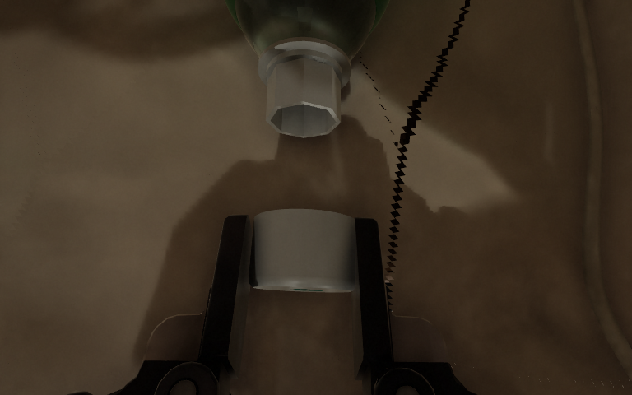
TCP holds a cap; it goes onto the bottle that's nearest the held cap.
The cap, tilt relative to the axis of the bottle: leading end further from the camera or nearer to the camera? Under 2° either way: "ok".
ok

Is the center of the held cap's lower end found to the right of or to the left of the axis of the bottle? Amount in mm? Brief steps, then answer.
Leading end at [305, 222], bottle at [303, 121]
Gap along the axis ≈ 34.7 mm
Pushed straight on, it lands at [308, 116]
Its miss has a component of 5.6 px to the right
Scale that way ≈ 3.08 px/mm
Offset = 5.6 / 3.08 = 1.8 mm
So: Right, 1.8 mm

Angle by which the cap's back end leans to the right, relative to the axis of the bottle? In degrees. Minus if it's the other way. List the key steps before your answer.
Leading end at [305, 222]
10 mm back along its center line: [304, 257]
If it were straight, that would be at [304, 257]
The difference has a component of 0.7 px to the left
At about 3.52 px/mm, that's 0.7 / 3.52 = 0.2 mm
Its back end leans asin(0.2 / 10) = 1° that way, so its leading end points to the right
So: -1

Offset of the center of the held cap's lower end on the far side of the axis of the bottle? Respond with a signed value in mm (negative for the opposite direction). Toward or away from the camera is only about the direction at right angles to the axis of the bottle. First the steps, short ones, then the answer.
Leading end at [305, 222], bottle at [303, 121]
Gap along the axis ≈ 34.7 mm
Pushed straight on, it lands at [308, 116]
Its miss has a component of 6.0 px nearer to the camera
Scale that way ≈ 1.52 px/mm
Offset = 6.0 / 1.52 = 3.9 mm
So: -3.9
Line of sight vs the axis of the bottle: 62°
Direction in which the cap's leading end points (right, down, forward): [0.04, -0.95, 0.30]
